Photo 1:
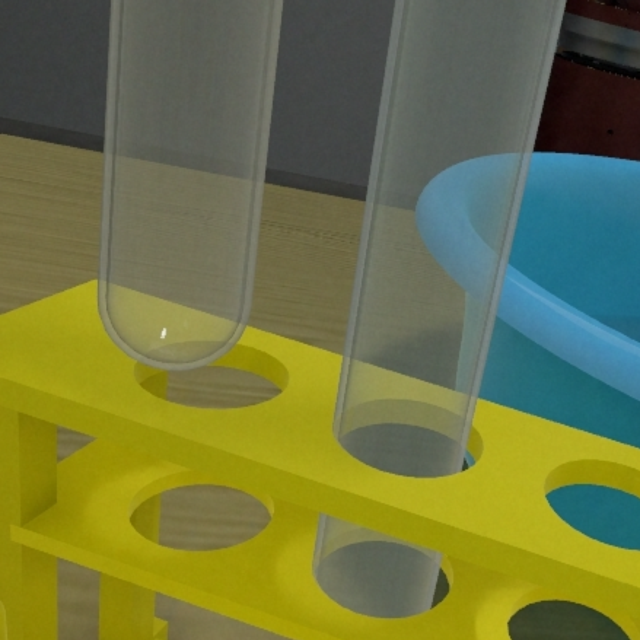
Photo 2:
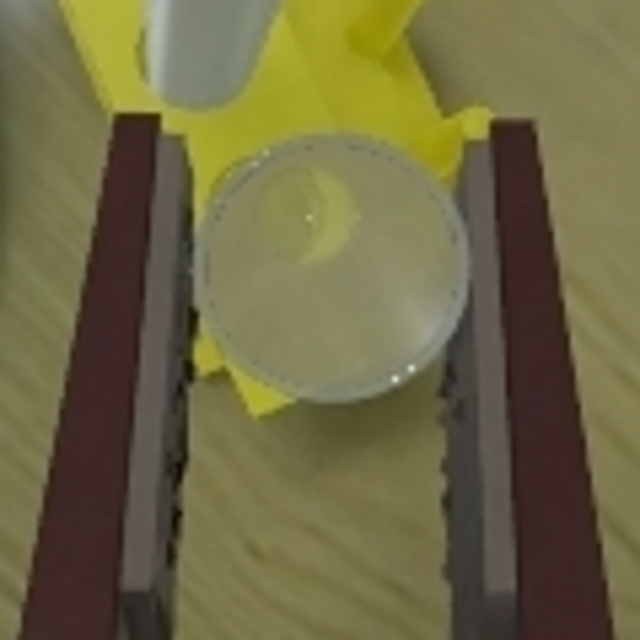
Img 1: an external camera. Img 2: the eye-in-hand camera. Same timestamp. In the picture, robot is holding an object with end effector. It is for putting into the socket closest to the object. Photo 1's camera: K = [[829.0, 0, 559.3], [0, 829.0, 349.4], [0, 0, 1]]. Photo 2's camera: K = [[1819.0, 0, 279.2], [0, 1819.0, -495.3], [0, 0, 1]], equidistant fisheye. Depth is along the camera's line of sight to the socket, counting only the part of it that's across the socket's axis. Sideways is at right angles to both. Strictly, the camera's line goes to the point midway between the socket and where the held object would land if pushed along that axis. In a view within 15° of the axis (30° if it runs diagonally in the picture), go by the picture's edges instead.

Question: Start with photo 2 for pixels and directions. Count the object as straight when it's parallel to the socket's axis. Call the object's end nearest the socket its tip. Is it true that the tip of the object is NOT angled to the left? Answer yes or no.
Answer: yes
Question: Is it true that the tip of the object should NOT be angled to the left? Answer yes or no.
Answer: no
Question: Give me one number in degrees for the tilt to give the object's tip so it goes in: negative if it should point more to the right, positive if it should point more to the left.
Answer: +4°
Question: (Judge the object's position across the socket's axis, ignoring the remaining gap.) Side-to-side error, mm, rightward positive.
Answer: 7 mm
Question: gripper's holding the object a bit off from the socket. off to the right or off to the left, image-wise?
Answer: to the right
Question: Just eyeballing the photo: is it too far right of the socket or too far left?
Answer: It's too far right.
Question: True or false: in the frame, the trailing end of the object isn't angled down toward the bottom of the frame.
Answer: False
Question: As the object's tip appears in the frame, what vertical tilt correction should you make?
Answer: Tip tilted down
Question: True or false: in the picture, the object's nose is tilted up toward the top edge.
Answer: True
